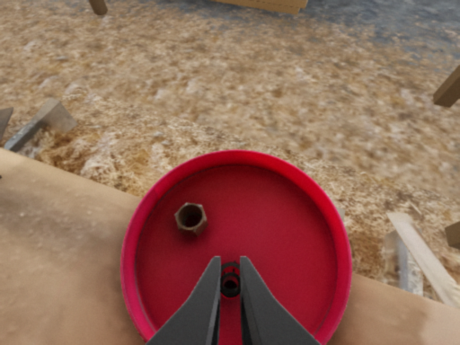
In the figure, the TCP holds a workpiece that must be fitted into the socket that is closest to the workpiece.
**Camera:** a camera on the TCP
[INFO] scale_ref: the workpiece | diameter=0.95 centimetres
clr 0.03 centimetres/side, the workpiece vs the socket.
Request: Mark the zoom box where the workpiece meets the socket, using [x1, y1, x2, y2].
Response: [170, 230, 270, 330]
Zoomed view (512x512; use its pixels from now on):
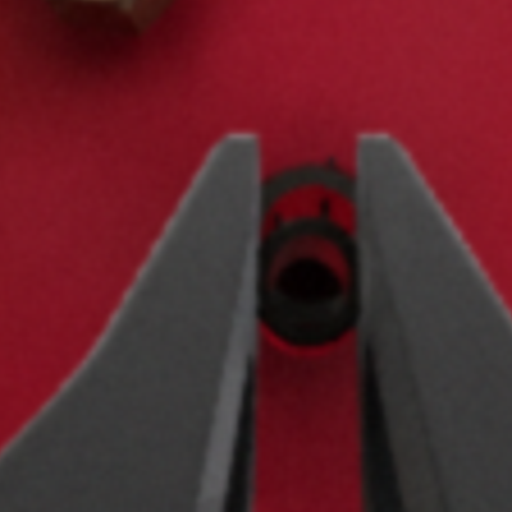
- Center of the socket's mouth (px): (312, 243)
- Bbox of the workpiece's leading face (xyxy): [254, 239, 360, 357]
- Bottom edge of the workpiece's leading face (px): (307, 357)
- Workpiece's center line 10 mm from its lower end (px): (308, 286)
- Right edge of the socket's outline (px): (367, 242)
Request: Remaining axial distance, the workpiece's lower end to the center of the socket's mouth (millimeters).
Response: Unclear when looking along the axis: about 0 to 14 mm. A look from the side would settle it.
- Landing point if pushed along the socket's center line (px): (308, 300)
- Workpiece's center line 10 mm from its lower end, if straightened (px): (305, 284)
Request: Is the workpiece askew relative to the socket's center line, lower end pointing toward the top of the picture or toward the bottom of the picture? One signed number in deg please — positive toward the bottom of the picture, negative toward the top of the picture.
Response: -1
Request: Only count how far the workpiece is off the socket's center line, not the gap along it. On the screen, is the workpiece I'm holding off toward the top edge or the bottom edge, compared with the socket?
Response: bottom
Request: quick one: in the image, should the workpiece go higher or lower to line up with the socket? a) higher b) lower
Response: a
